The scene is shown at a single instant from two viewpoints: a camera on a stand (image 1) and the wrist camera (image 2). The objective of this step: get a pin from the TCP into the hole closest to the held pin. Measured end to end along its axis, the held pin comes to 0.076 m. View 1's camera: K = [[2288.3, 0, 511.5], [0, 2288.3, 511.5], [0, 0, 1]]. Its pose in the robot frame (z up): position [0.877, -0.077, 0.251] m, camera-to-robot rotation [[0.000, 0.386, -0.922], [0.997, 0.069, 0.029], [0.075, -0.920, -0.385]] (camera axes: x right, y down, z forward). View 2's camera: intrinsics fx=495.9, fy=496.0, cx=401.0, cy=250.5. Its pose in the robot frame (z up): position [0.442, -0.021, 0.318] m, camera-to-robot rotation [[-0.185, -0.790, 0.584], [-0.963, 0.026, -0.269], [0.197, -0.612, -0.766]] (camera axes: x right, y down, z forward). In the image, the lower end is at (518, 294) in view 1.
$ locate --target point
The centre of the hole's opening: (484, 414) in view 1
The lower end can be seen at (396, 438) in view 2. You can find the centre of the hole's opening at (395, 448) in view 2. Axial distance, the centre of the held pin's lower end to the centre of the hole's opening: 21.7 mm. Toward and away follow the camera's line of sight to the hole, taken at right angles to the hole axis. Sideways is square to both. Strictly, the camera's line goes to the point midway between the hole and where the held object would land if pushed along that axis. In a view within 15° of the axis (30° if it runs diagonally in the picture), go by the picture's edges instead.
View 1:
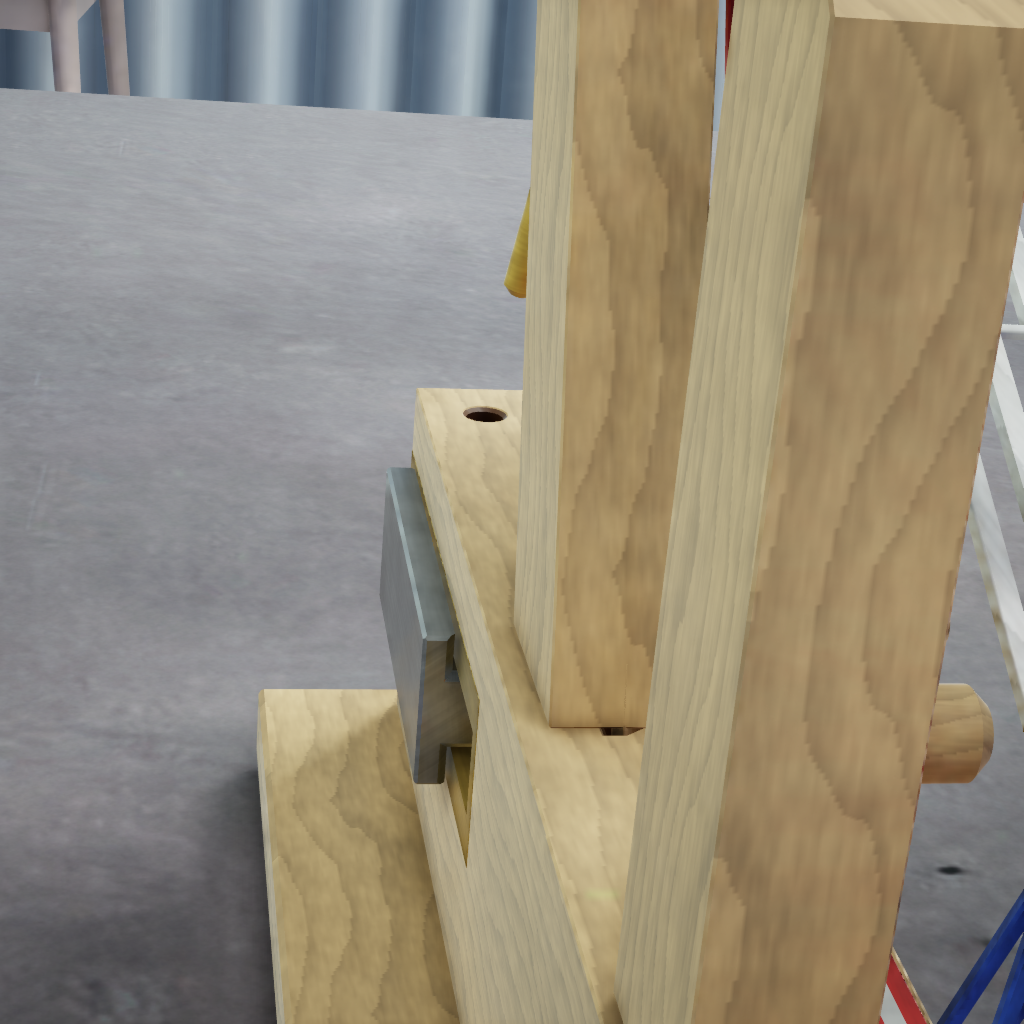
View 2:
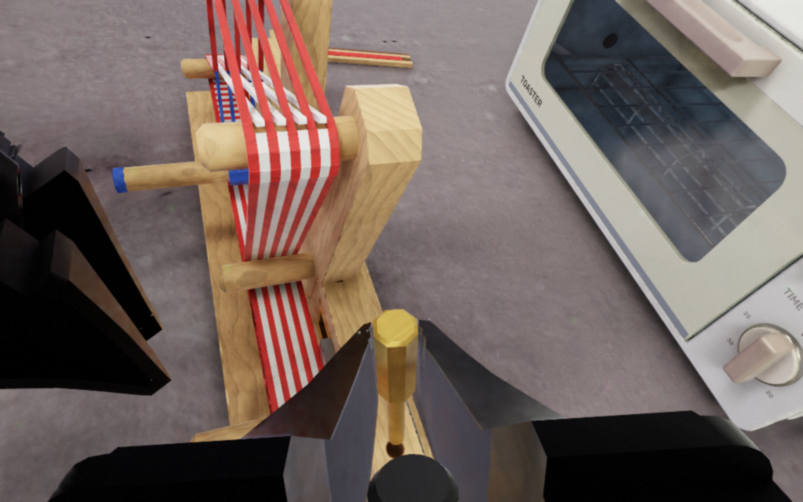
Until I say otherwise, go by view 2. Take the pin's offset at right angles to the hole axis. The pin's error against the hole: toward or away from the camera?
Toward
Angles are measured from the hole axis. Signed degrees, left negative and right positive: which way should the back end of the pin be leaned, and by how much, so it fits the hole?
+11°
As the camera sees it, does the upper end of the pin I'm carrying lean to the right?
No
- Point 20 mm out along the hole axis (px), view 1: (493, 305)
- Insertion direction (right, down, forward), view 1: [-0.07, 0.92, 0.38]
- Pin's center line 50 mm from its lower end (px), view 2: (395, 373)
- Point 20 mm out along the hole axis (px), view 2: (405, 432)
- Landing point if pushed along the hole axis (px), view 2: (386, 455)
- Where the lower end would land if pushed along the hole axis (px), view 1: (508, 411)
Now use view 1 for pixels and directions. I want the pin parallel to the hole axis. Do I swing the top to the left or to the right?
Left
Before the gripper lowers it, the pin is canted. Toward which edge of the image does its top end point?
Right
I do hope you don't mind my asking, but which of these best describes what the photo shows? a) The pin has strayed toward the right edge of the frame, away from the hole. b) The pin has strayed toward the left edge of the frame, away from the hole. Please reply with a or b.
a
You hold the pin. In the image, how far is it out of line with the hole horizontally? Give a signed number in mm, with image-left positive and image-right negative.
-4 mm
